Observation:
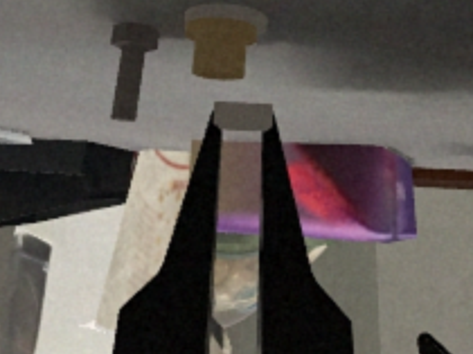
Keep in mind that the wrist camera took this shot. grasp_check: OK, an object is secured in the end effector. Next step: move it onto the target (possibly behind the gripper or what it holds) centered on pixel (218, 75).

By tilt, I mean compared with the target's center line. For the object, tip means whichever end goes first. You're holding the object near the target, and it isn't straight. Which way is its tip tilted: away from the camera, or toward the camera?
toward
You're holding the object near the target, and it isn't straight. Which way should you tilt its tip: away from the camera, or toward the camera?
away
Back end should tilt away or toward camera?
toward
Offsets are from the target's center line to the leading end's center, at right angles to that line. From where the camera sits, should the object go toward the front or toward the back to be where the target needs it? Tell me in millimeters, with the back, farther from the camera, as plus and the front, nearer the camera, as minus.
-8.3 mm
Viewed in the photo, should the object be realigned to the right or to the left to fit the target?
Left
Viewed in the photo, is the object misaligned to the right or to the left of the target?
Right
